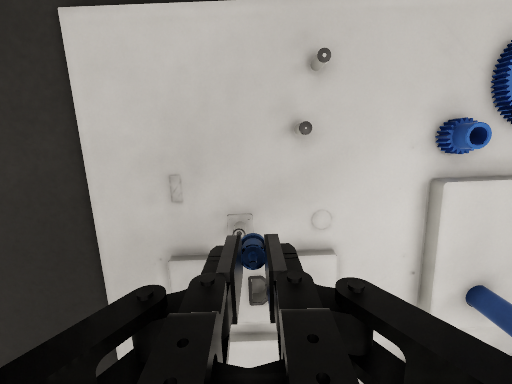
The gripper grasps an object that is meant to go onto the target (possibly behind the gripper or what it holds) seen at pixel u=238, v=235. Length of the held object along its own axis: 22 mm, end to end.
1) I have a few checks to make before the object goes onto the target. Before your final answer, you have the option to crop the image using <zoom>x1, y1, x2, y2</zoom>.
<zoom>200, 180, 300, 280</zoom>
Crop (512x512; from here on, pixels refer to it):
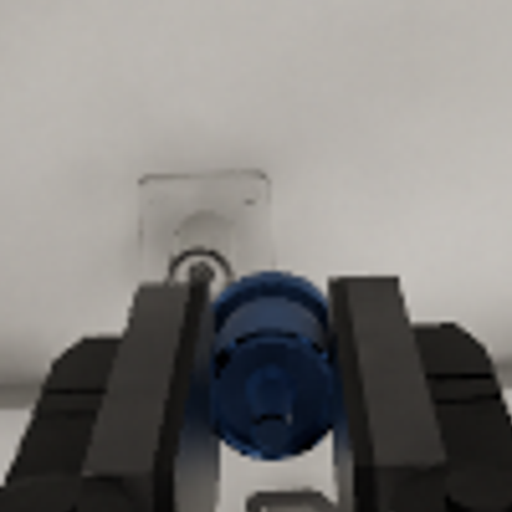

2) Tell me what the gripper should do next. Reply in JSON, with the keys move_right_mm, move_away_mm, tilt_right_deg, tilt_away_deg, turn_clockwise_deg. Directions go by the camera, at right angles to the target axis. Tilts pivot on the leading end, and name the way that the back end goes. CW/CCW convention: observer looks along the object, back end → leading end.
{"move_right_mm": -8.7, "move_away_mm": 4.4, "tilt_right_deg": 0, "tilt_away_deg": 0, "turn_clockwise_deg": 0}

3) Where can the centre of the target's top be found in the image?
(199, 281)

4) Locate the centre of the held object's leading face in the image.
(272, 333)

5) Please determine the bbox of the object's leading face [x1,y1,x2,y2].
[203, 269, 340, 397]

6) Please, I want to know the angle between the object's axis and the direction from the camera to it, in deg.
23°

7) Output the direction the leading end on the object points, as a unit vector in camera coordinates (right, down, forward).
[0.00, -0.19, 0.98]

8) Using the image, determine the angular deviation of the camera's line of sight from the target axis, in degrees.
21°

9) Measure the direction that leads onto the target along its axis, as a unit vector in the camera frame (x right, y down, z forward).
[-0.01, -0.20, 0.98]

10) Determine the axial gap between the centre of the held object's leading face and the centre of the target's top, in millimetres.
24.6 mm

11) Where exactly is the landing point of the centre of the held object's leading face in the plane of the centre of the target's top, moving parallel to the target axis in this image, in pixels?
(272, 253)

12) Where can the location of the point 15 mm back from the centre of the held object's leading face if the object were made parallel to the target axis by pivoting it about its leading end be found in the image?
(271, 398)
